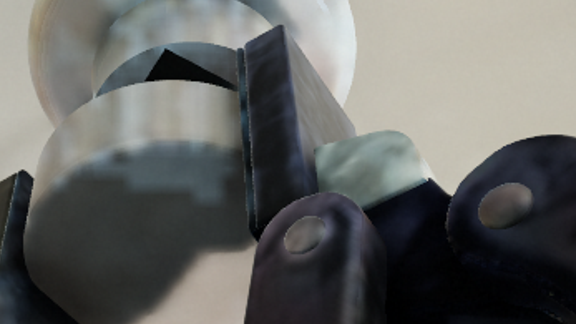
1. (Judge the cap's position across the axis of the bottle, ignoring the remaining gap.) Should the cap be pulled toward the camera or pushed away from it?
pulled
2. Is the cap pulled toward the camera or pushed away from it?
pushed
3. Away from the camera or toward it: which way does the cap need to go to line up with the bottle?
toward
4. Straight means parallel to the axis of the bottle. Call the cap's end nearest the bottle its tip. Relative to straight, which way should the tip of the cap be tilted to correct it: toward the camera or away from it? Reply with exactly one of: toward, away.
away
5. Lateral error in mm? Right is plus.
-2.3 mm
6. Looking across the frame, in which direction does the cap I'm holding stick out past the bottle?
To the left.
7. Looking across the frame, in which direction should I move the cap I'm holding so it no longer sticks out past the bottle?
To the right.
